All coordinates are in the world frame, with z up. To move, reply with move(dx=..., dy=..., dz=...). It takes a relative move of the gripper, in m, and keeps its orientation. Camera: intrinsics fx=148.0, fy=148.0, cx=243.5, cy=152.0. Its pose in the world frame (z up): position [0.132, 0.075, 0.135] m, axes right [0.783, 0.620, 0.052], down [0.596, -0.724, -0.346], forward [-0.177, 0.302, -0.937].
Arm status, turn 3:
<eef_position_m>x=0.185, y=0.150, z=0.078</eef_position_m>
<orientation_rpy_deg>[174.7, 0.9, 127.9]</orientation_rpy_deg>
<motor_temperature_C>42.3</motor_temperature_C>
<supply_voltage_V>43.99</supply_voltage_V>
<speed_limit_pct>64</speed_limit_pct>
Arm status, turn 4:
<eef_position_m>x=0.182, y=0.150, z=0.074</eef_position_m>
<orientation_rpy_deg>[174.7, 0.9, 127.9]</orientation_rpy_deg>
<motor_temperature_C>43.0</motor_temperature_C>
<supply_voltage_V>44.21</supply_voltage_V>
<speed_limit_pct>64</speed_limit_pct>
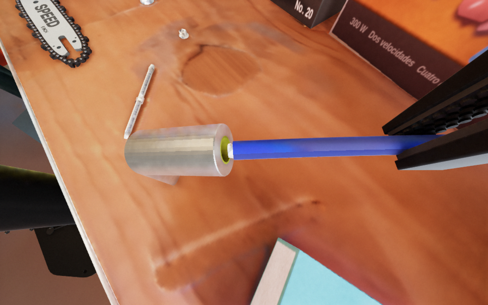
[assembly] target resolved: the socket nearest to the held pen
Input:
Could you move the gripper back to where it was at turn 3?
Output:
move(dx=0.003, dy=0.000, dz=0.004)
